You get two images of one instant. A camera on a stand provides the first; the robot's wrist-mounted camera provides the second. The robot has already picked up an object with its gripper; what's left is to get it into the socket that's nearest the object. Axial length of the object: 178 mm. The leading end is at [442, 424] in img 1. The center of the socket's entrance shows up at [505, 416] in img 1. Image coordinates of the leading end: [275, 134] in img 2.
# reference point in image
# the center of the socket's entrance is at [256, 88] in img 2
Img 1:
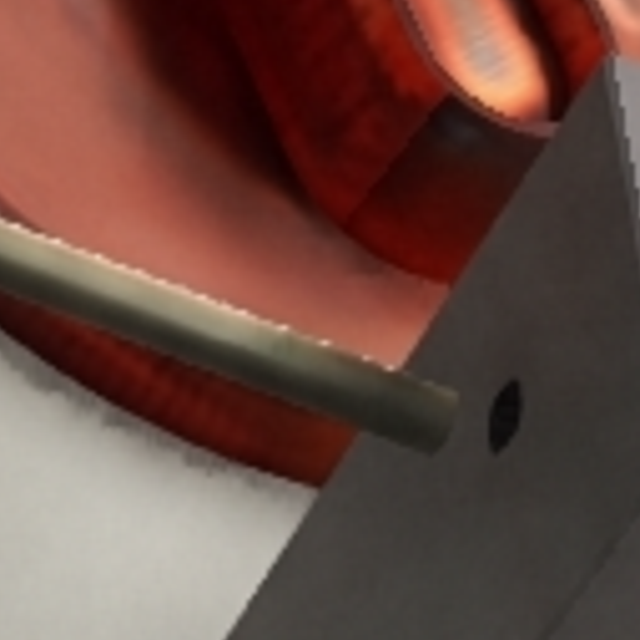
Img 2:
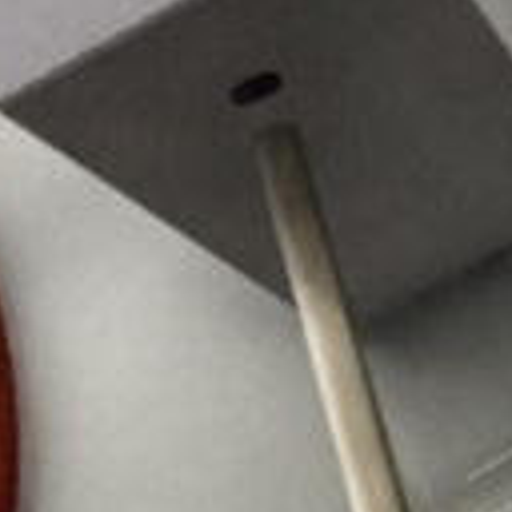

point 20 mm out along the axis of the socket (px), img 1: [245, 346]
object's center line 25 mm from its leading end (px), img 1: [119, 300]
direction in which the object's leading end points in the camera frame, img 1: [0.89, 0.31, 0.34]
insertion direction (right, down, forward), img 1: [0.90, 0.21, 0.39]
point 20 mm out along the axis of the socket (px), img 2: [343, 298]
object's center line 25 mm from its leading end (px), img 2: [356, 421]
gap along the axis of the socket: 3.5 mm
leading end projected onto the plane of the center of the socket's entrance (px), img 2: [261, 100]
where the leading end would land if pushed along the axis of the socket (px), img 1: [487, 436]
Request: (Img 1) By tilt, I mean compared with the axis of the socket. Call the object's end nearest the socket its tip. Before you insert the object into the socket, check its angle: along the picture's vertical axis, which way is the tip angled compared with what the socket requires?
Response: Down
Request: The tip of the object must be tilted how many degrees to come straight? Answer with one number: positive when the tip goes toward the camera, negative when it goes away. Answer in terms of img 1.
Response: -4°
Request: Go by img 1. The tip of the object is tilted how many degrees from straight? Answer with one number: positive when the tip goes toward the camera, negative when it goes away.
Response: +4°
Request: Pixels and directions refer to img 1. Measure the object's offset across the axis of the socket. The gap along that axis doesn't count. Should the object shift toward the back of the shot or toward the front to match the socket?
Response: Toward the front
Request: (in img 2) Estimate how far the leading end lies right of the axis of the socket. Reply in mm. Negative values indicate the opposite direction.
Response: +0.1
